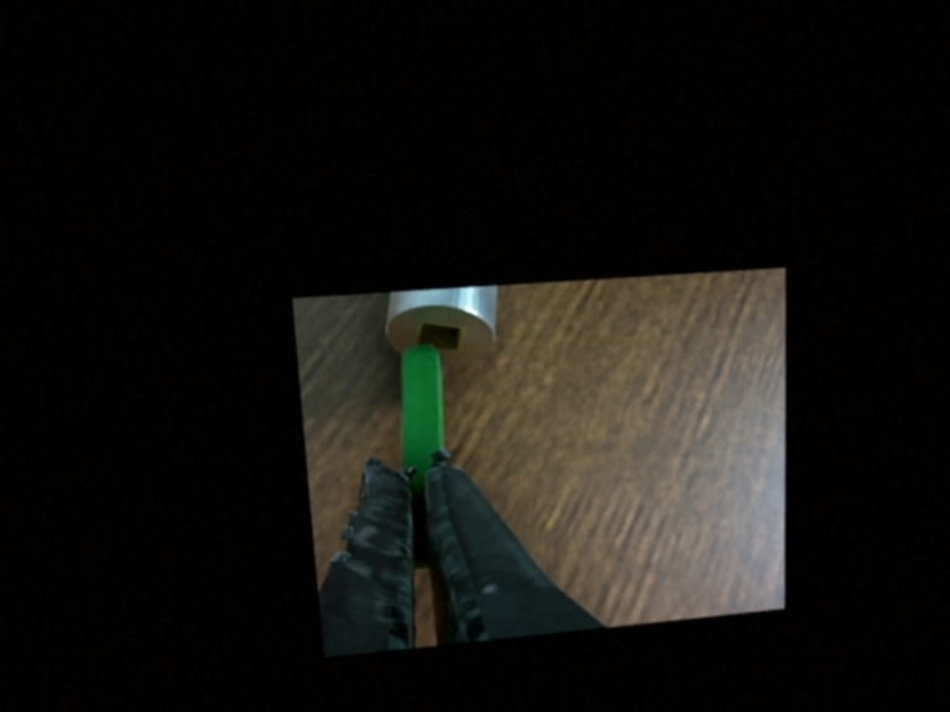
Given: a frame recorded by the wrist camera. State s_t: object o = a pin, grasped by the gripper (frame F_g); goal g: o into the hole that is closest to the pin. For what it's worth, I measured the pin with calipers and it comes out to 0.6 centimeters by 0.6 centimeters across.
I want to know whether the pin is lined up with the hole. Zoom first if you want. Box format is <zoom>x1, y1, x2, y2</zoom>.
<zoom>310, 260, 560, 510</zoom>
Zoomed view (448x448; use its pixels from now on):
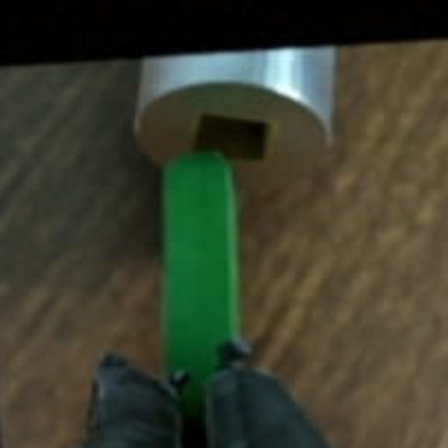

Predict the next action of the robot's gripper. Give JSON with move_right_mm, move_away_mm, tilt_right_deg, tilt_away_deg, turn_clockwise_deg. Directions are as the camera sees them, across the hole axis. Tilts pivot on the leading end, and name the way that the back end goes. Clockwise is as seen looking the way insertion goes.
{"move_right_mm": 2.9, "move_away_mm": 0.4, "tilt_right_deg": -6, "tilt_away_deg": 0, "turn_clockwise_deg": 14}

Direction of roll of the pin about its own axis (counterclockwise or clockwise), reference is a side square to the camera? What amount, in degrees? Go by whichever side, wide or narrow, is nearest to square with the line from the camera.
counterclockwise, 7°
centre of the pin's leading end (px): (198, 162)
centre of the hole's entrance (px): (232, 138)
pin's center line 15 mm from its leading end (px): (201, 307)
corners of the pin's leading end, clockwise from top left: (166, 150), (223, 145), (229, 175), (175, 179)
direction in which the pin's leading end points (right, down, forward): [-0.05, -0.84, 0.53]
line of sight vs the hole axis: 56°
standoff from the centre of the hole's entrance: 3.3 mm
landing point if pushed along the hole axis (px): (201, 133)
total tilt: 6°
